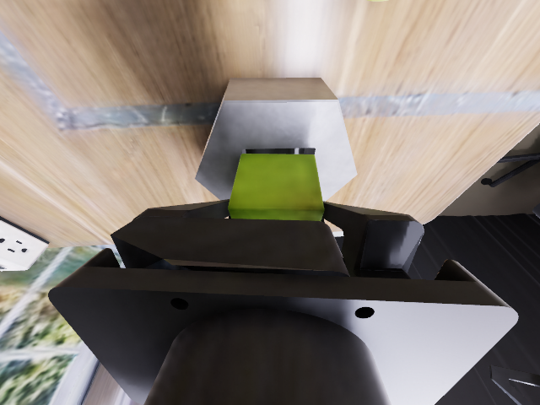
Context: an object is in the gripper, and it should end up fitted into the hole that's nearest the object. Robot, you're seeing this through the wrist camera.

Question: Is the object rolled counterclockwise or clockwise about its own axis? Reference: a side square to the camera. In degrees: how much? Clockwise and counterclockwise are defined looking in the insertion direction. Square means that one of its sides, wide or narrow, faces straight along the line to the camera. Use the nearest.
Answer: counterclockwise, 1°

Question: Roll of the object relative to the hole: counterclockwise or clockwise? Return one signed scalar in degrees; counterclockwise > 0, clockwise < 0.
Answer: 2

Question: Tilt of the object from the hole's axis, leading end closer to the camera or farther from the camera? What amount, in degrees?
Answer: closer, 1°

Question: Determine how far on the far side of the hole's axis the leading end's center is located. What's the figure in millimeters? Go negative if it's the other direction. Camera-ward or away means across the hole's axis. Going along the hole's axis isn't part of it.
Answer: 0.3

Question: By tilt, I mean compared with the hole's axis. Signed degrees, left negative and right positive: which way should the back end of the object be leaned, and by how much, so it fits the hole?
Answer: +6°

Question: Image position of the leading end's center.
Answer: (277, 180)

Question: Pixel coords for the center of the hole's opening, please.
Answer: (277, 177)

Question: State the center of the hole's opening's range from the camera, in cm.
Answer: 16.5 cm

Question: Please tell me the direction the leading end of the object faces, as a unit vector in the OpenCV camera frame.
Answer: [0.05, -0.77, 0.63]

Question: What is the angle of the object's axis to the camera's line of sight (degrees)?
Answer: 44°

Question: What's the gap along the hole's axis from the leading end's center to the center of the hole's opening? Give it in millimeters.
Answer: 3.7 mm

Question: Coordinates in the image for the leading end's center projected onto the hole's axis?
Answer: (277, 179)

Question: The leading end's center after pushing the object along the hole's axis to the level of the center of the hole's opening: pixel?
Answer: (276, 177)

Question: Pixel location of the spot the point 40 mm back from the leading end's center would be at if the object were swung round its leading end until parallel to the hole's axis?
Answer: (281, 216)
